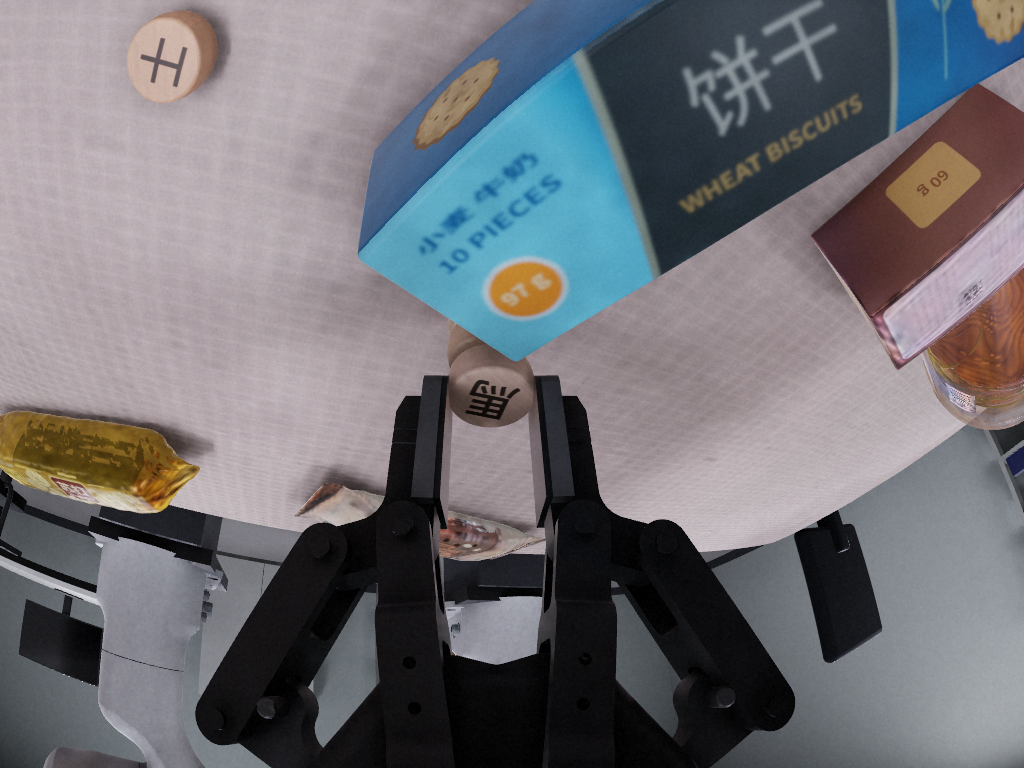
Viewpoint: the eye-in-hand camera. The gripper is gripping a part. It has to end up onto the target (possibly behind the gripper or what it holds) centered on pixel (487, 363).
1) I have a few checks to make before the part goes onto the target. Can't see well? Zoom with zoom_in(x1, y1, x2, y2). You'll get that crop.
zoom_in(420, 290, 560, 430)
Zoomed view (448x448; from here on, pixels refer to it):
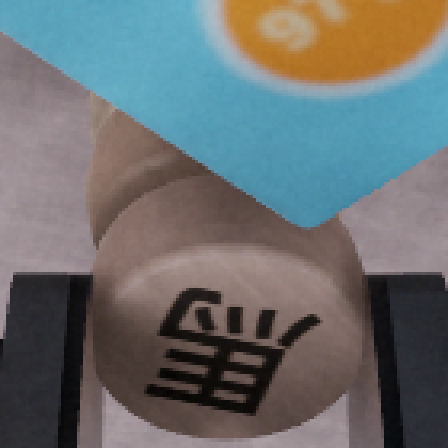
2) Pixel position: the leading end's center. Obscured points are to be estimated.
(226, 271)
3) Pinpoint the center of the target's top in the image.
(217, 234)
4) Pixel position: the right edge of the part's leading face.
(360, 266)
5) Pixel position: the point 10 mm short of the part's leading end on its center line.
(228, 349)
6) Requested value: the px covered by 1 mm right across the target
10.4
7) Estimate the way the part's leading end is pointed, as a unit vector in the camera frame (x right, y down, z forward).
[-0.05, -0.69, 0.72]
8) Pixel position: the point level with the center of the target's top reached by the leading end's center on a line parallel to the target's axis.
(223, 217)
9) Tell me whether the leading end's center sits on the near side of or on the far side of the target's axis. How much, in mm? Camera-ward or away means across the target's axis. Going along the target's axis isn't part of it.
near side, 2.6 mm
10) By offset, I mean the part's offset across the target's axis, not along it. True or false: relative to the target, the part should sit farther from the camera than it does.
True
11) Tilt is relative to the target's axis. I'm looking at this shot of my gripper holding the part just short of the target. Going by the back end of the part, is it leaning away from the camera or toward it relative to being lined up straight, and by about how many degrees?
Toward the camera, 9°
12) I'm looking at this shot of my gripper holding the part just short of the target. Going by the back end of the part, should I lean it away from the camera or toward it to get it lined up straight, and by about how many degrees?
Away from the camera, 9°
